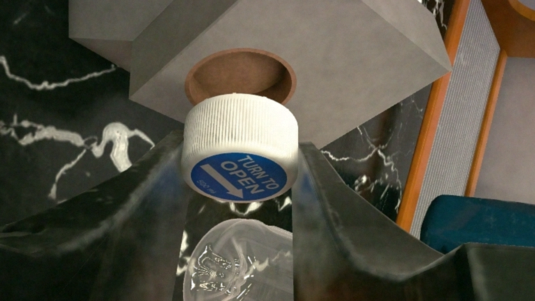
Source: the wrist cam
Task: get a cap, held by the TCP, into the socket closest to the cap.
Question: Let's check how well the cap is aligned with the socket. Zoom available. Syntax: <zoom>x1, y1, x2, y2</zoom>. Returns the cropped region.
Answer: <zoom>120, 0, 380, 260</zoom>
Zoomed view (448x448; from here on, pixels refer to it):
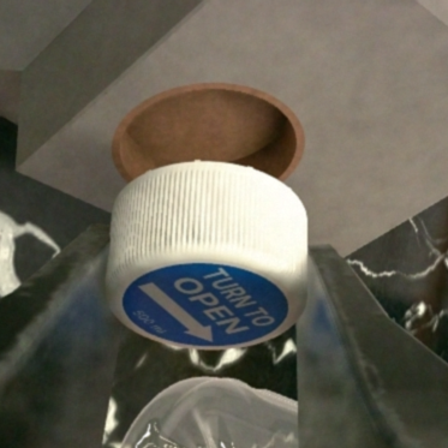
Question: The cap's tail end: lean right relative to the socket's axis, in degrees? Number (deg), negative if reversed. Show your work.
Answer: Leading end at (210, 220)
10 mm back along its center line: (207, 274)
If it were straight, that would be at (213, 274)
The difference has a component of 6.6 px left
At about 6.64 px/mm, that's 6.6 / 6.64 = 1.0 mm
Its tail end leans asin(1.0 / 10) = 6° that way, so its leading end points right
So: -6
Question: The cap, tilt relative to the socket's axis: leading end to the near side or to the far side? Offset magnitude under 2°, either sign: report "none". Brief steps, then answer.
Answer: If it were straight, the cap would be seen about 54° from end-on
It's seen about 55° from end-on
Its tail end leans 55 - 54 = 1° to the far side, so its leading end points to the near side
So: none
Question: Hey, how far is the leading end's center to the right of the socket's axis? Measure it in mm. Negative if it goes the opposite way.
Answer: -0.7
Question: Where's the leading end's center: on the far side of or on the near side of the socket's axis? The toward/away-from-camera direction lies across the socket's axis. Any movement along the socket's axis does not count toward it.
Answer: near side
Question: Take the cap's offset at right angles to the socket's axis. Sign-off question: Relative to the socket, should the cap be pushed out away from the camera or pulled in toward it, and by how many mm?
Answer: Out away from the camera, 9.4 mm
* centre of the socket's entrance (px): (208, 150)
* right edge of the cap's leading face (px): (307, 221)
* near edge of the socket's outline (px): (204, 89)
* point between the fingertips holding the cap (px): (209, 219)
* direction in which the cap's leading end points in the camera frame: [0.02, -0.84, 0.54]
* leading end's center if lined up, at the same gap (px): (216, 253)
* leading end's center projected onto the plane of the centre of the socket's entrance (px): (202, 114)
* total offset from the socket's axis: 9.4 mm
